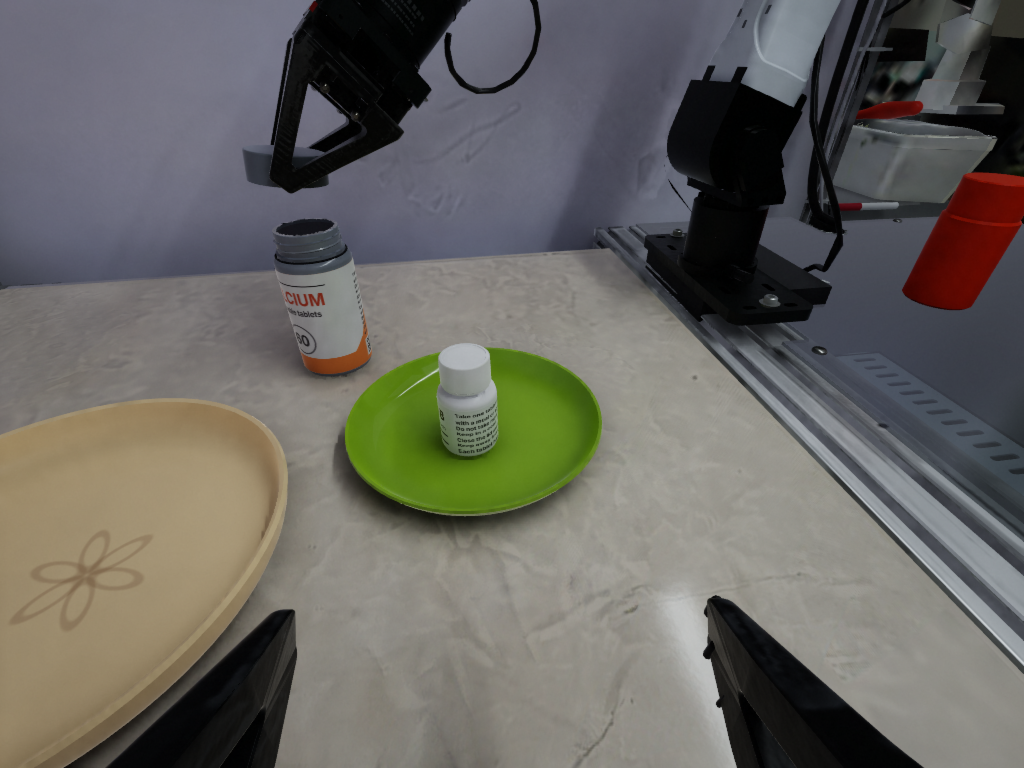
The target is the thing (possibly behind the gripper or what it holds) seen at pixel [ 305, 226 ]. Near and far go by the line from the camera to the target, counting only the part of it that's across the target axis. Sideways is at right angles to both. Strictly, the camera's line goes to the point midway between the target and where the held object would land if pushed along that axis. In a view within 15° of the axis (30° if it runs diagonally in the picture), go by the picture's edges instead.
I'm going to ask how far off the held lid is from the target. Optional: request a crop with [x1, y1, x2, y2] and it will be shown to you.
[200, 140, 370, 310]
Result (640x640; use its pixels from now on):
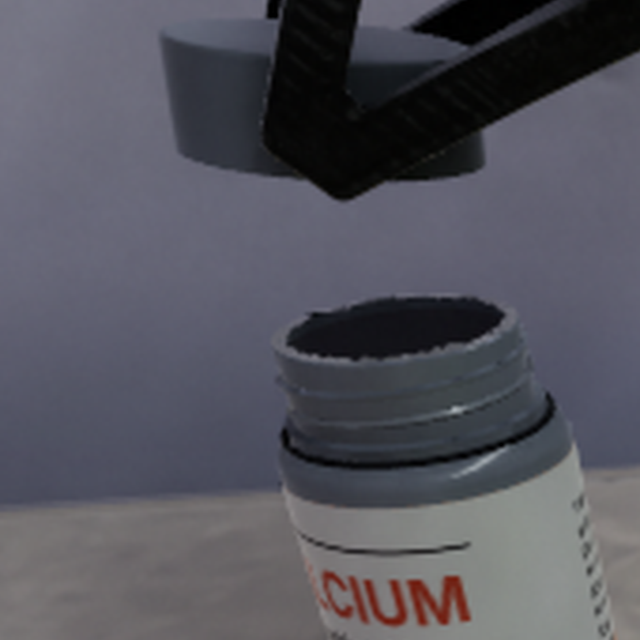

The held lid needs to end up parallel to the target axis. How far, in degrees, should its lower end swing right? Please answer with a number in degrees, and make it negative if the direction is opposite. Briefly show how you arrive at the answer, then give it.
Lower end at (335,153)
10 mm back along its center line: (327,91)
If it were straight, that would be at (318,91)
The difference has a component of 8.6 px right
At about 6.3 px/mm, that's 8.6 / 6.3 = 1.4 mm
Its tail end leans asin(1.4 / 10) = 8° that way, so its lower end points left
Answer: 8

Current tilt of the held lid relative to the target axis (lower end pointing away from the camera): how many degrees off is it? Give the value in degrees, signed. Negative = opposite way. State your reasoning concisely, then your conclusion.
If it were straight, the held lid would be seen about 79° from end-on
It's seen about 80° from end-on
Its tail end leans 80 - 79 = 1° away from the camera, so its lower end points towards the camera
Answer: -1

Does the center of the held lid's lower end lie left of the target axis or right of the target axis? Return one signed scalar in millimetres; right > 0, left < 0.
-2.6

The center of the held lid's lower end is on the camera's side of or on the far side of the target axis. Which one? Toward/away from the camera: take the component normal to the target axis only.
far side

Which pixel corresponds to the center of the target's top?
(396,325)

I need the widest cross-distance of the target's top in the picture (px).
248

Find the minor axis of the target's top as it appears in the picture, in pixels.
66

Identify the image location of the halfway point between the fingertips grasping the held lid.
(296,143)

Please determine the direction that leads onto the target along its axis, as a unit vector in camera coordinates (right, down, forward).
[0.01, 0.82, 0.57]

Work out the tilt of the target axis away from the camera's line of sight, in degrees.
75

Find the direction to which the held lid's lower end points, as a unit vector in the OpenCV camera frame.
[-0.11, 0.85, 0.52]

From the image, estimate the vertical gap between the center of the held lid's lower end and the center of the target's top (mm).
24.7

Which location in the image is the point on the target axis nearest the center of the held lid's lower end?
(357,174)
